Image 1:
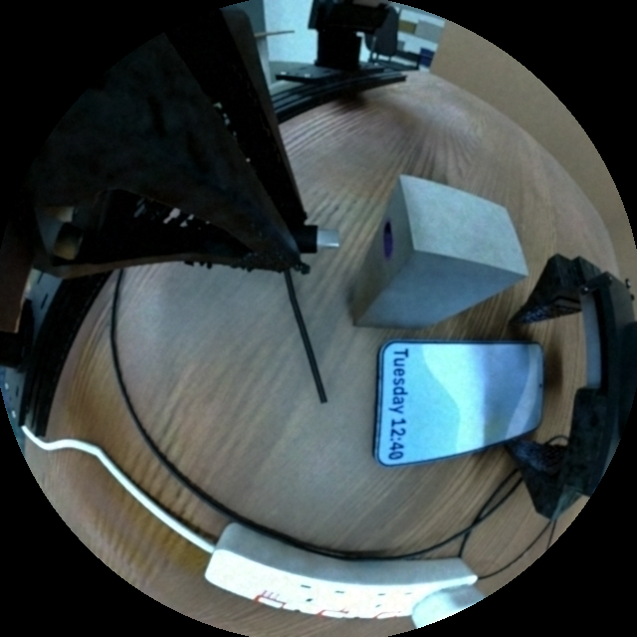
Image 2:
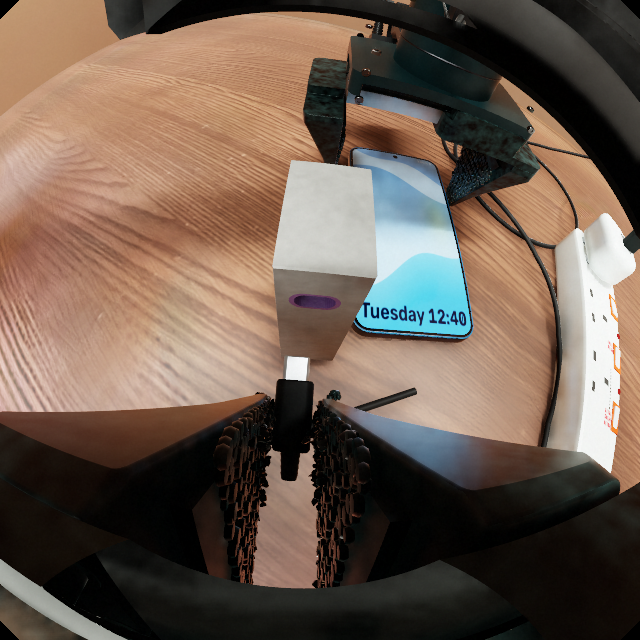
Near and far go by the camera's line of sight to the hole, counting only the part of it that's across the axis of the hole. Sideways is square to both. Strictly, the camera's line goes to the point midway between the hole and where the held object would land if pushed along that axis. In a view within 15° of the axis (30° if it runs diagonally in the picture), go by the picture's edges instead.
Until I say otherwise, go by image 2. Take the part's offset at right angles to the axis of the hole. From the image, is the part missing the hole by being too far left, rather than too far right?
Yes
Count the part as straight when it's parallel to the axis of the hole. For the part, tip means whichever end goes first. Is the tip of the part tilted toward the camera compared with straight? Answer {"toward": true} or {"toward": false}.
{"toward": true}
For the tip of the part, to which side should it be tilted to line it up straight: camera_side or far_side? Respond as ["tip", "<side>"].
["tip", "far_side"]
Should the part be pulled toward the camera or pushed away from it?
pulled
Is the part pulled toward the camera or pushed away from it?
pushed
